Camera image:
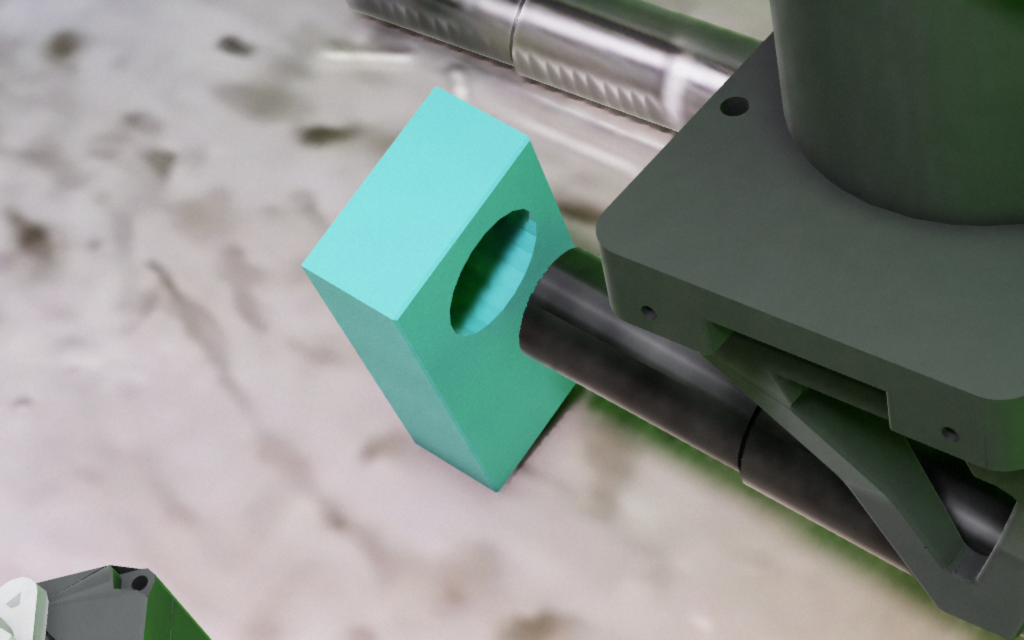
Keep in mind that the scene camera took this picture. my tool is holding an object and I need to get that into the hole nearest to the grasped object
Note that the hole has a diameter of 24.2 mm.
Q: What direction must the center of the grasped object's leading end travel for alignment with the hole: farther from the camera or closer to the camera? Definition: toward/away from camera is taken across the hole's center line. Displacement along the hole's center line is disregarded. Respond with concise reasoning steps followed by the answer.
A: Leading end at [551, 300], hole at [493, 272]
Gap along the axis ≈ 8.8 mm
Pushed straight in, it lands at [510, 276]
Its miss has a component of 16.3 px farther from the camera
Scale that way ≈ 2.34 px/mm
Offset = 16.3 / 2.34 = 7.0 mm
Answer: Closer
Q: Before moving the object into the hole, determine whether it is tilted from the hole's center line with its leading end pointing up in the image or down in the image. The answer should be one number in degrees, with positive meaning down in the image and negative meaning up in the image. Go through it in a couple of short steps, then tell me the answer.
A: Leading end at [551, 300]
50 mm back along its center line: [798, 432]
If it were straight, that would be at [794, 439]
The difference has a component of 7.9 px up in the image
At about 6.06 px/mm, that's 7.9 / 6.06 = 1.3 mm
Its rear end leans asin(1.3 / 50) = 1° that way, so its leading end points down in the image
Answer: 1
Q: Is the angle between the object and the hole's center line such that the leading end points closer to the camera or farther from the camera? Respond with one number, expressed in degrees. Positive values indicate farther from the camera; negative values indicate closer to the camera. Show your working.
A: If it were straight, the object would be seen about 67° from end-on
It's seen about 68° from end-on
Its rear end leans 68 - 67 = 1° farther from the camera, so its leading end points closer to the camera
Answer: -1
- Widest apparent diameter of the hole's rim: 142 px
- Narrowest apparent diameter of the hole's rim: 58 px
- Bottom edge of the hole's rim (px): [458, 335]
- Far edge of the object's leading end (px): [570, 311]
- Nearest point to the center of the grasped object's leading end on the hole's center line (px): [535, 296]
